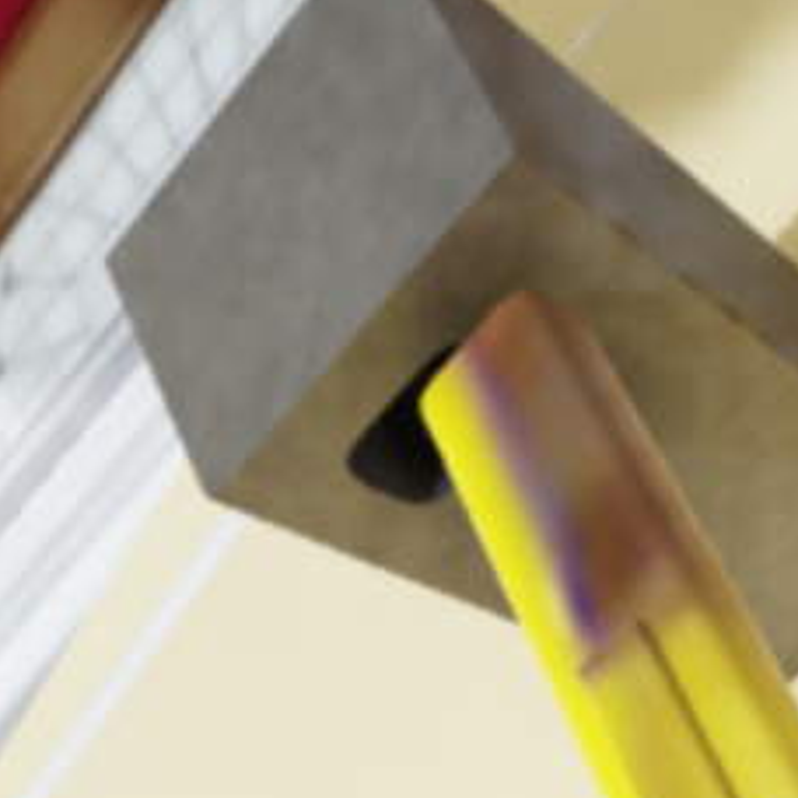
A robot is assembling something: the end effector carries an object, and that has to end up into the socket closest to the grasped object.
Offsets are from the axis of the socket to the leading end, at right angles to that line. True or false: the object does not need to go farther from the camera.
False
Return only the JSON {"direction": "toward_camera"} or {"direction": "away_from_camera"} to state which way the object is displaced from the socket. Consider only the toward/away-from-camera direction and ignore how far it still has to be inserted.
{"direction": "toward_camera"}
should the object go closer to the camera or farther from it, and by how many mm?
farther from the camera, 5 mm
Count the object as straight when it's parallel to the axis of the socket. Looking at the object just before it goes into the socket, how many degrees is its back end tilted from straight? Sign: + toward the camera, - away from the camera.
+7°
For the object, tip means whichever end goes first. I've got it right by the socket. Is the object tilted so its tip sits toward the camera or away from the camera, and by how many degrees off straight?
Tip away from the camera, 7°
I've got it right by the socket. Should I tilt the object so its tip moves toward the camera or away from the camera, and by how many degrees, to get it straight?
Tip toward the camera, 7°
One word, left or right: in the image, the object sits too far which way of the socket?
right
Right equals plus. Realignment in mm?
-7 mm
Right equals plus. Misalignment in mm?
7 mm
